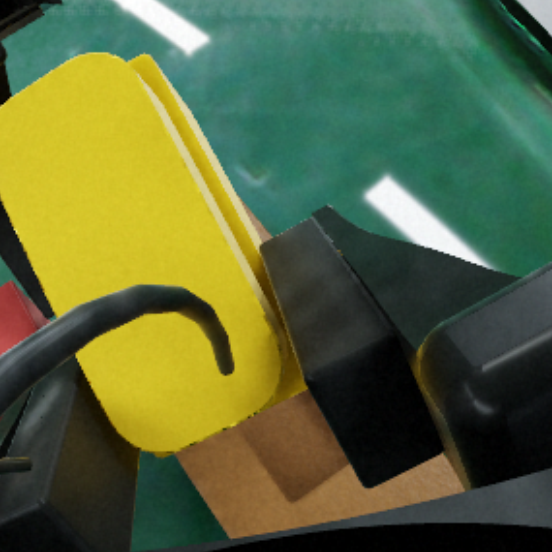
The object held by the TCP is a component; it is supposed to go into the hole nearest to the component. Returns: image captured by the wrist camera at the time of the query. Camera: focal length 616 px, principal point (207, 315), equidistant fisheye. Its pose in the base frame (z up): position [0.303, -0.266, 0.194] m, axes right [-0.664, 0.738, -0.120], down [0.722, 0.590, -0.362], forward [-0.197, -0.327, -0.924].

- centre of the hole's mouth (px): (271, 374)
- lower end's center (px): (192, 260)
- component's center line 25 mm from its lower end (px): (167, 255)
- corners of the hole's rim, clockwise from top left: (161, 317), (253, 257), (389, 434), (290, 505)
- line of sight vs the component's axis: 10.9°
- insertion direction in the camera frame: [0.12, 0.36, 0.92]
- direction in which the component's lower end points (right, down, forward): [0.16, -0.05, 0.99]
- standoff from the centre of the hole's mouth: 39.8 mm
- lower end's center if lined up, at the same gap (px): (267, 323)
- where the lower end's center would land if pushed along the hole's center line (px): (212, 322)

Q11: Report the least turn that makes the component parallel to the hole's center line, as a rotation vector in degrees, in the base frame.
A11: [14, -20, 0]

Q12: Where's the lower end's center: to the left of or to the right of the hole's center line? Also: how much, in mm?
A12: 13.0 mm left

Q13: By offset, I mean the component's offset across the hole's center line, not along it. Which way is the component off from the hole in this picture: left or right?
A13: left

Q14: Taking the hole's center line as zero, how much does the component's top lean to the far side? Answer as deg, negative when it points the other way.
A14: -23.1

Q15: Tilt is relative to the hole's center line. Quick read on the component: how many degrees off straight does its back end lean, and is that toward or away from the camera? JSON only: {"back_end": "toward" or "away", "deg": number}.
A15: {"back_end": "toward", "deg": 23.1}

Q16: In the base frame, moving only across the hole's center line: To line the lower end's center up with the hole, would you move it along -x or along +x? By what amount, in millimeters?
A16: 1.0 mm +x

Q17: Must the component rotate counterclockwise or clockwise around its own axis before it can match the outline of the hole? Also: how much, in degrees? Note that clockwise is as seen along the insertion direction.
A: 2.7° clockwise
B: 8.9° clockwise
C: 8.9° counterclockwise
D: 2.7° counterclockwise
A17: C

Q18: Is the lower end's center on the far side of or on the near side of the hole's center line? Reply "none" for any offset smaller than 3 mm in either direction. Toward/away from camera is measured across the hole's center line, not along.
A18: far side

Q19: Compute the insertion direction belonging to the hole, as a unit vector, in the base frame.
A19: [0.00, 0.00, -1.00]
